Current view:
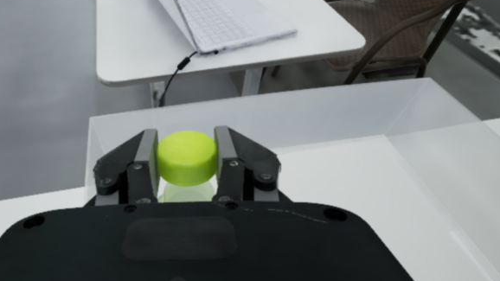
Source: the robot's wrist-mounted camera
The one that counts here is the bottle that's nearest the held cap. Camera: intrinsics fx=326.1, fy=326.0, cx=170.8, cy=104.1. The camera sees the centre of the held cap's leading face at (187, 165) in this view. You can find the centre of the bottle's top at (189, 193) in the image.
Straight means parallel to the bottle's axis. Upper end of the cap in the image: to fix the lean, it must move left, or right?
right
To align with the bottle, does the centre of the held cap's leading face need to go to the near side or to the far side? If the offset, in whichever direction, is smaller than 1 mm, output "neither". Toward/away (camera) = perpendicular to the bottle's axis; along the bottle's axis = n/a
near side
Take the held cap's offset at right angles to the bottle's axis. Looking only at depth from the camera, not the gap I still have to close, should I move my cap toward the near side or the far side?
Toward the near side.
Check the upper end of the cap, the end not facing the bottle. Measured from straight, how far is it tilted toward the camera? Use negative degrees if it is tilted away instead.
-15°
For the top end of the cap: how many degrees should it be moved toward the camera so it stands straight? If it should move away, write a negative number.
+15°
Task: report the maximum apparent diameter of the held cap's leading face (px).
60
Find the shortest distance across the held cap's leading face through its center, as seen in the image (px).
38
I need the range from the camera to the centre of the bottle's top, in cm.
16.7 cm
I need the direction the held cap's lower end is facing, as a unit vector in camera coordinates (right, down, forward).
[0.07, 0.88, 0.47]
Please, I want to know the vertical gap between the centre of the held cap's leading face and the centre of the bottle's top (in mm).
8
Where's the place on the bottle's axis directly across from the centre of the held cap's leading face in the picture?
(189, 185)
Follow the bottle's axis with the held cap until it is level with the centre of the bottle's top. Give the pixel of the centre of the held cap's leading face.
(187, 174)
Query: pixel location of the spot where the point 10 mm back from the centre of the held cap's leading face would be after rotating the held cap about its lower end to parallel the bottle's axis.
(187, 153)
